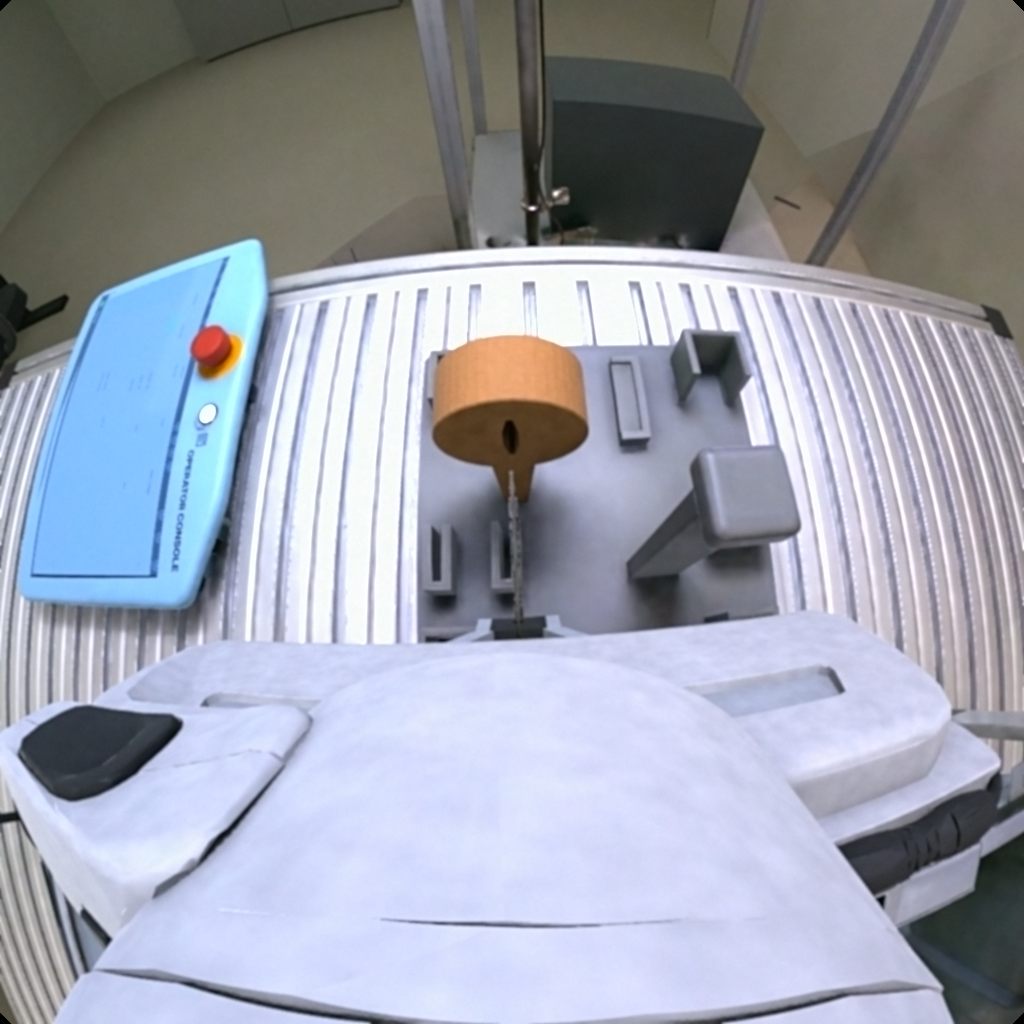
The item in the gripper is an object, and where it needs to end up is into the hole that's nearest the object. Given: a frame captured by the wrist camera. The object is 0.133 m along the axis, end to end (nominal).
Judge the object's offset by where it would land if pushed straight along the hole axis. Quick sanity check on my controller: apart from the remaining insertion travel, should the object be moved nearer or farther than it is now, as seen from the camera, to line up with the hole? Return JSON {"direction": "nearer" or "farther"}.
{"direction": "nearer"}
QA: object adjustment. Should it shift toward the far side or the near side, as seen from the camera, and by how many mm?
Near side, 14.9 mm
